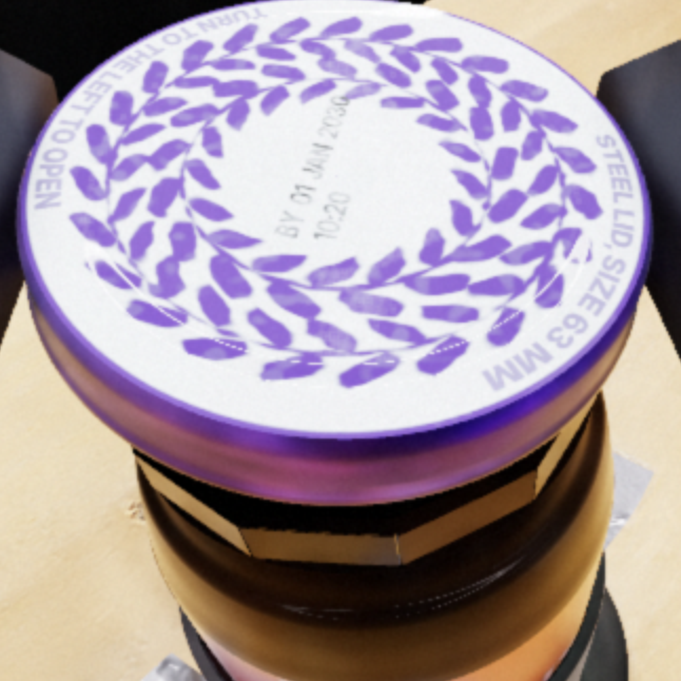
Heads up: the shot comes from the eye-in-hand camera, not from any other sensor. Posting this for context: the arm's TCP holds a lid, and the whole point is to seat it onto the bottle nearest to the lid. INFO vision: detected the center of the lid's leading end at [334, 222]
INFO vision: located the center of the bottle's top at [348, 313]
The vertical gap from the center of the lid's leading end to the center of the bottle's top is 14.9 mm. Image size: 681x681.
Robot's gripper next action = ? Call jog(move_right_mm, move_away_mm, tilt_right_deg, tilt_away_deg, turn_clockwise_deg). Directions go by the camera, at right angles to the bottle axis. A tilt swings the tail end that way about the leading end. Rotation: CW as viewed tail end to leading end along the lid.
jog(-0.1, 0.0, -8, 5, 0)
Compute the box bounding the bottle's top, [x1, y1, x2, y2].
[108, 161, 599, 537]
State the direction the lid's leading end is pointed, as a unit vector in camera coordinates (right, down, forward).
[-0.03, 0.77, 0.64]
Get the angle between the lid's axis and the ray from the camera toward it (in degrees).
44.1
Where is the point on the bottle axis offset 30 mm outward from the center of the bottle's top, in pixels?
[313, 106]
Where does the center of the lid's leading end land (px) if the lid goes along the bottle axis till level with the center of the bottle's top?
[349, 313]
